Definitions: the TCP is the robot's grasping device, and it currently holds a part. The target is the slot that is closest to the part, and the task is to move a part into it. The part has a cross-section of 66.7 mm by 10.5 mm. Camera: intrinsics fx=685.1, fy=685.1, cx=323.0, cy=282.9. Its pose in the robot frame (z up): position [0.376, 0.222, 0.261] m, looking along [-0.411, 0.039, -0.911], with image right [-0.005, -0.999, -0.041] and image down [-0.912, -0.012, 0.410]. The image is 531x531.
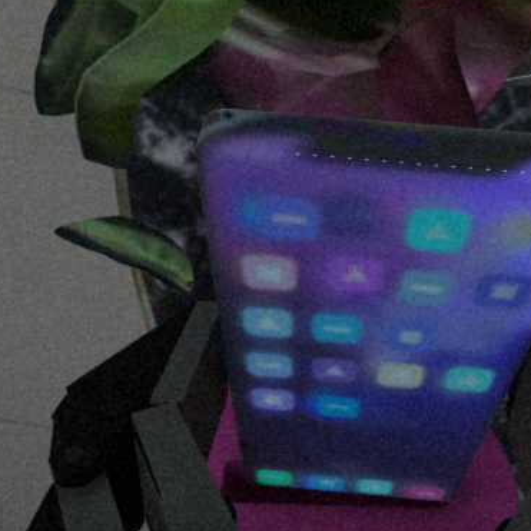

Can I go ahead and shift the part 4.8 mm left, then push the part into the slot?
No. Swing the part's tail end 3 deg left and 11 deg farther from the camera, pivoting on its leading end. Twist it 2 deg counterclockwise, as seen from its tail end. Then make that move, and guide it straight in.
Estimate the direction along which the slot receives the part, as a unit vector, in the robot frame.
[-0.96, 0.00, -0.28]
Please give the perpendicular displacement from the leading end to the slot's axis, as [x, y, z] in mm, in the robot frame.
[0.0, 4.8, 0.1]
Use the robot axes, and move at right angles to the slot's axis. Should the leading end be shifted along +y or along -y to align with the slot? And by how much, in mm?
4.8 mm +y
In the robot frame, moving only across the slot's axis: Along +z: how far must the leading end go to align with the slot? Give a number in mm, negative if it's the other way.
+0.1
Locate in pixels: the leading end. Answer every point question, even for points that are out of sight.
(348, 478)
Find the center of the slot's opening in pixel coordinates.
(333, 483)
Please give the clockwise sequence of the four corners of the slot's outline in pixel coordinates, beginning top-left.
(225, 459), (444, 465), (449, 508), (218, 502)
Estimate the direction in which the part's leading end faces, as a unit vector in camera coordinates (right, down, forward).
[-0.03, 0.62, 0.79]
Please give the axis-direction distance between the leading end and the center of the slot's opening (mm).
2.6
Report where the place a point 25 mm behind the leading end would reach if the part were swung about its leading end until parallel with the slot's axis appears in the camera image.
(349, 429)
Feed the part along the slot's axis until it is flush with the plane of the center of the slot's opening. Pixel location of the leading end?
(348, 483)
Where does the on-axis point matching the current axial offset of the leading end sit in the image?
(333, 478)
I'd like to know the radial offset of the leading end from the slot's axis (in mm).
4.8
